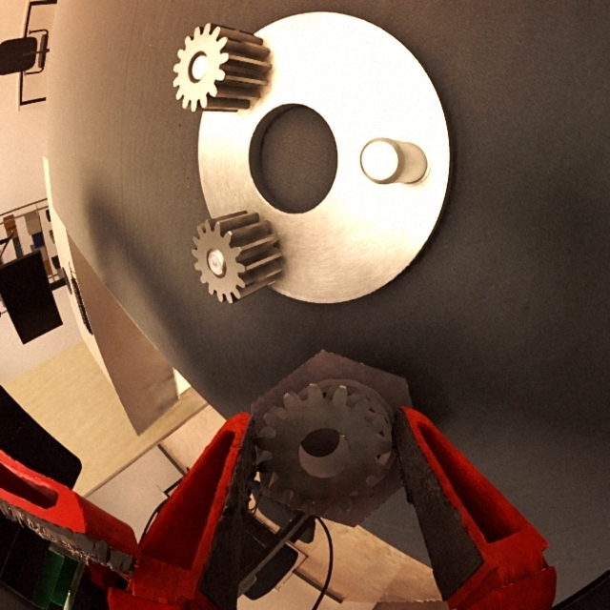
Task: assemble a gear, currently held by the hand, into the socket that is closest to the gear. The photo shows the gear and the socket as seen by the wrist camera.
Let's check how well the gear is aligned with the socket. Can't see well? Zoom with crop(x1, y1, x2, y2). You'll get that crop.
crop(170, 340, 440, 610)
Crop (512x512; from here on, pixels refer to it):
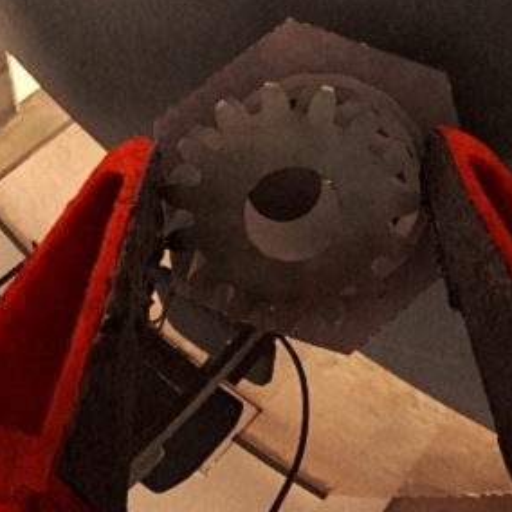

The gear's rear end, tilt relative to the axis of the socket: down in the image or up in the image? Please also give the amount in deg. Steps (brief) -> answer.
Leading end at [284, 185]
20 mm back along its center line: [290, 207]
If it were straight, that would be at [288, 181]
The difference has a component of 25.7 px down in the image
At about 5.87 px/mm, that's 25.7 / 5.87 = 4.4 mm
Its rear end leans asin(4.4 / 20) = 13° that way, so its leading end points up in the image
Final answer: down, 13°

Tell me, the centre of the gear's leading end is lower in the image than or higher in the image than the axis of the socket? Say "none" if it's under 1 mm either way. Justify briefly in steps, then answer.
Leading end at [284, 185], socket at [319, 185]
Gap along the axis ≈ 5.1 mm
Pushed straight in, it lands at [283, 186]
Its miss has a component of 0.3 px down in the image
Scale that way ≈ 4.68 px/mm
Offset = 0.3 / 4.68 = 0.1 mm
Final answer: none
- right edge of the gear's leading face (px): [388, 181]
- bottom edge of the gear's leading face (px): [283, 283]
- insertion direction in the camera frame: [0.01, 0.45, 0.89]
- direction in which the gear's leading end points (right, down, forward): [-0.01, 0.25, 0.97]
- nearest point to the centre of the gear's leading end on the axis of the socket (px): [322, 184]
